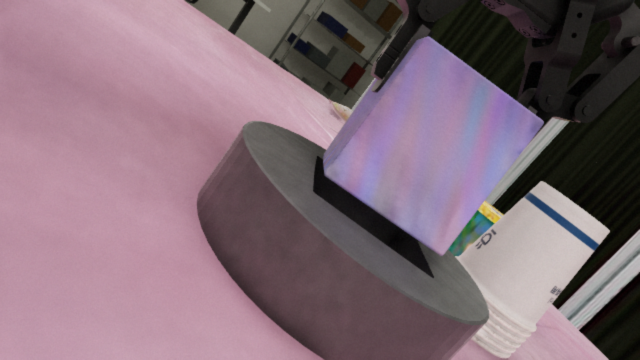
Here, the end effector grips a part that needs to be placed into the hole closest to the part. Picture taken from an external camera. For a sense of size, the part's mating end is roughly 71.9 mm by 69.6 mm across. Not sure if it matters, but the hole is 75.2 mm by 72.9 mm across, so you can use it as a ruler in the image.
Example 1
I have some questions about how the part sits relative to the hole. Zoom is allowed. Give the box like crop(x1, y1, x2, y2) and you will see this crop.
crop(200, 10, 540, 350)
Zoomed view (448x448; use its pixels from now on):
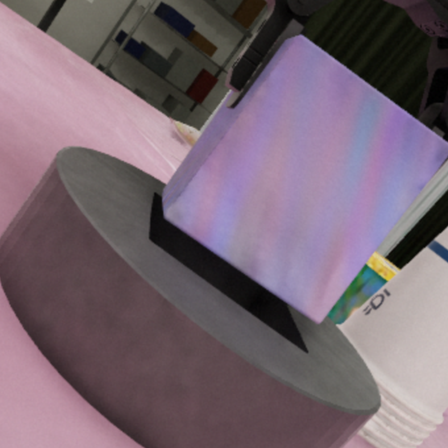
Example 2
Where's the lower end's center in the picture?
(230, 249)
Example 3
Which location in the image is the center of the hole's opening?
(222, 263)
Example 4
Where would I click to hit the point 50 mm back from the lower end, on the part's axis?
(305, 147)
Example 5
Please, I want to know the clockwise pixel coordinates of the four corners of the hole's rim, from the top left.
(154, 191), (278, 281), (309, 355), (144, 237)
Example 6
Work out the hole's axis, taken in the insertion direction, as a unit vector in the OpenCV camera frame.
[-0.59, 0.77, 0.23]
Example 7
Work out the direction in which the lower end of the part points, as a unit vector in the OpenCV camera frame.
[-0.57, 0.81, 0.15]
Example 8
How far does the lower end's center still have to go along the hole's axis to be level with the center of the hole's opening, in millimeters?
6.4 mm
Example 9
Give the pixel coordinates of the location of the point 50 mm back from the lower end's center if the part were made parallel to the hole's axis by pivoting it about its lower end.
(310, 150)
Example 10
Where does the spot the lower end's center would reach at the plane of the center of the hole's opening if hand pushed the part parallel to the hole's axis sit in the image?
(220, 261)
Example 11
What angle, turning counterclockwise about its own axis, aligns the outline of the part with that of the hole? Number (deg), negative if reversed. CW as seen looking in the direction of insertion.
2
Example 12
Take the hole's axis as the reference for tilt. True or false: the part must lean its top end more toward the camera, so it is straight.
True
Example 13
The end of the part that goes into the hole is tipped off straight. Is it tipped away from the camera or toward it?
toward
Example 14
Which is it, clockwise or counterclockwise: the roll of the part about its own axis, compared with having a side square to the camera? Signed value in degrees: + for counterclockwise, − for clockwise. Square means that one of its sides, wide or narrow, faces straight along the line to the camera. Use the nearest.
11
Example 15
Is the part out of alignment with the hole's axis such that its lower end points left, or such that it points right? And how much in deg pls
right, 3 deg
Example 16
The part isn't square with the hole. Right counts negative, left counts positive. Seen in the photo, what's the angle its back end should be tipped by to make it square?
-3°
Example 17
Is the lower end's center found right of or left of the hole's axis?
left
